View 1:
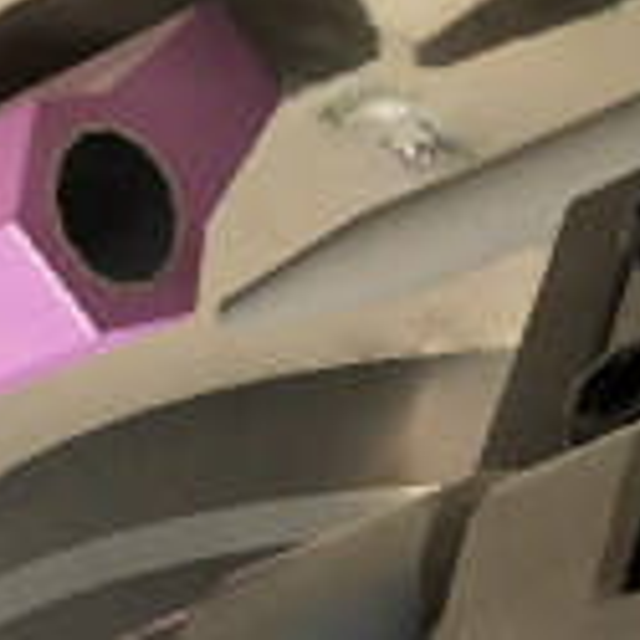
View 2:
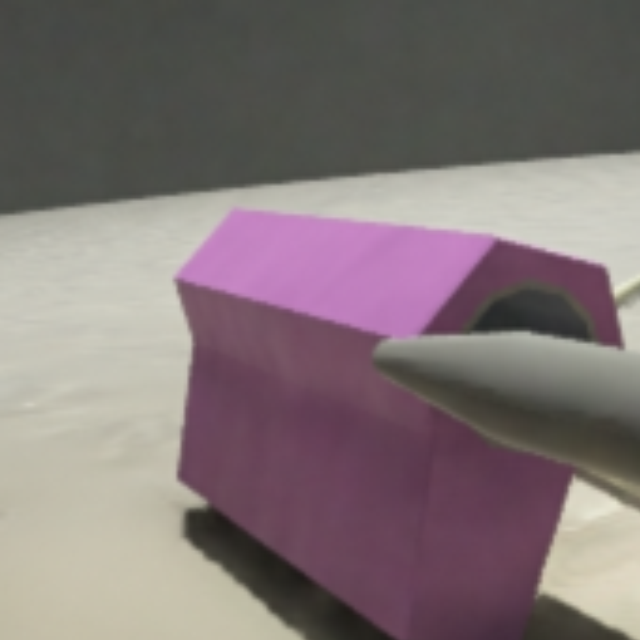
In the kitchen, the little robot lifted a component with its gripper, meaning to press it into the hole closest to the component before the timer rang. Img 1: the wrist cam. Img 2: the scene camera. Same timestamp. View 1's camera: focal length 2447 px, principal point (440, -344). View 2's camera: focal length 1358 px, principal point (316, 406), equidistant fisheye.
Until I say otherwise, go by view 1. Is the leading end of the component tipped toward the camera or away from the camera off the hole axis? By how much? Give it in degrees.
Away, 2 degrees
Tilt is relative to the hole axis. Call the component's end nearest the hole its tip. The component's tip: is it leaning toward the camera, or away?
away
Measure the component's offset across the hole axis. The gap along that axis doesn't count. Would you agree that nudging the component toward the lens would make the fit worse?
No
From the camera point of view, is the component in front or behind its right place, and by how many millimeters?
Behind, 5 mm
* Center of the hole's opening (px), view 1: (117, 206)
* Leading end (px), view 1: (229, 318)
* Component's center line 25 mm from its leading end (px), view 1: (505, 203)
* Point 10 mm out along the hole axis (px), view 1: (223, 157)
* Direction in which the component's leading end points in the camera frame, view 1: [-0.71, 0.43, 0.56]
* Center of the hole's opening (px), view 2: (528, 366)
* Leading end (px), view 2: (389, 358)
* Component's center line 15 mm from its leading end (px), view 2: (525, 389)
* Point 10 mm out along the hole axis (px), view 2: (617, 391)
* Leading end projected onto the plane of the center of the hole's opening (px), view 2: (383, 356)
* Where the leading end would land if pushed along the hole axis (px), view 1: (219, 322)
